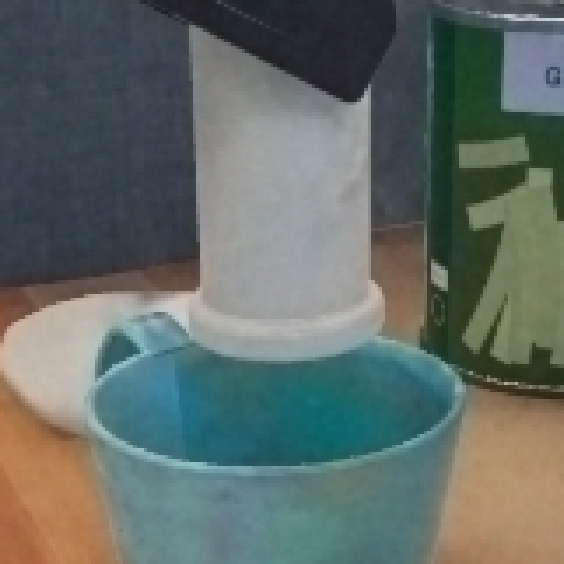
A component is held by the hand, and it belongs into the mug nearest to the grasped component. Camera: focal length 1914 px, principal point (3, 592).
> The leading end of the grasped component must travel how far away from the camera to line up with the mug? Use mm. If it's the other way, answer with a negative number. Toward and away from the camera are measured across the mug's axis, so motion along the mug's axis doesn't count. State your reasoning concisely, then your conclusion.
Lower end at (285, 327), mug at (272, 392)
Gap along the axis ≈ 10.3 mm
Pushed straight in, it lands at (286, 390)
Its miss has a component of 1.9 px away from the camera
Scale that way ≈ 2.41 px/mm
Offset = 1.9 / 2.41 = 0.8 mm
So: -0.8
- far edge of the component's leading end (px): (284, 293)
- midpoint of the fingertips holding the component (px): (322, 37)
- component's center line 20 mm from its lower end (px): (283, 200)
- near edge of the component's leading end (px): (286, 364)
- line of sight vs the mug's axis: 68°
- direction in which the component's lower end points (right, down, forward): [0.09, 0.87, 0.48]
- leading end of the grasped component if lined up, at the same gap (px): (271, 329)
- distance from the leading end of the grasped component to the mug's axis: 2.4 mm
